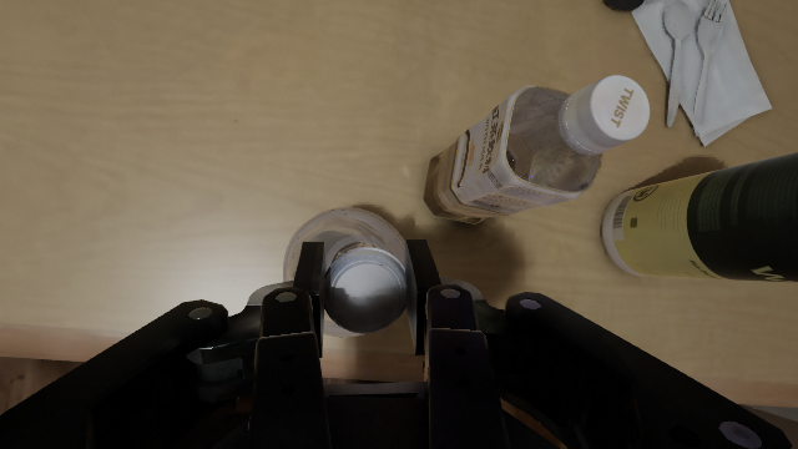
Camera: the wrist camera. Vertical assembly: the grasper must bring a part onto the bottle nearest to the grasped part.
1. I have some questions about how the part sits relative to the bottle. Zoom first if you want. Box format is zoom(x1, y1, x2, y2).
zoom(310, 220, 440, 350)
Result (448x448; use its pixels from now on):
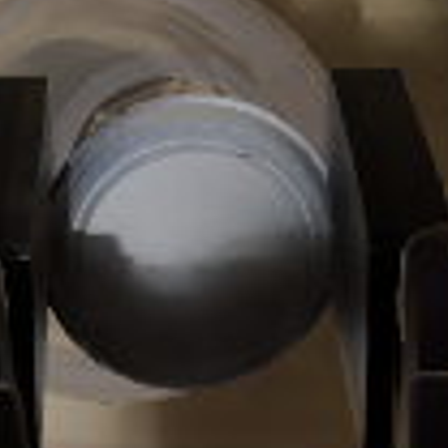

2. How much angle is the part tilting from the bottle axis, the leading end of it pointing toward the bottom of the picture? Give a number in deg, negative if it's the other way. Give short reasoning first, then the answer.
Leading end at (192, 235)
10 mm back along its center line: (196, 251)
If it were straight, that would be at (207, 241)
The difference has a component of 10.1 px toward the bottom of the picture
At about 10.89 px/mm, that's 10.1 / 10.89 = 0.9 mm
Its tail end leans asin(0.9 / 10) = 5° that way, so its leading end points toward the top of the picture
So: -5

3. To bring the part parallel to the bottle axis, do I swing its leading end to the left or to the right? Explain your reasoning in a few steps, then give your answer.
Leading end at (192, 235)
10 mm back along its center line: (196, 251)
If it were straight, that would be at (207, 241)
The difference has a component of 11.3 px to the left
At about 10.8 px/mm, that's 11.3 / 10.8 = 1.0 mm
Its tail end leans asin(1.0 / 10) = 6° that way, so its leading end points to the right
So: Left

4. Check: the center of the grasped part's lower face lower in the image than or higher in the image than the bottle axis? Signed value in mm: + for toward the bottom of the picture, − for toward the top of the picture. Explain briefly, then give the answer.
Leading end at (192, 235), bottle at (176, 182)
Gap along the axis ≈ 31.1 mm
Pushed straight on, it lands at (156, 223)
Its miss has a component of 40.2 px toward the bottom of the picture
Scale that way ≈ 8.49 px/mm
Offset = 40.2 / 8.49 = 4.7 mm
So: 4.7

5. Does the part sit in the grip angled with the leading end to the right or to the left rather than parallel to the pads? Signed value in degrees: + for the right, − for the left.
0

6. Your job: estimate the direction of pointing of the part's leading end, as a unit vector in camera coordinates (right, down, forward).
[-0.10, 0.00, 0.99]

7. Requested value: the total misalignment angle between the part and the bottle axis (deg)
8°
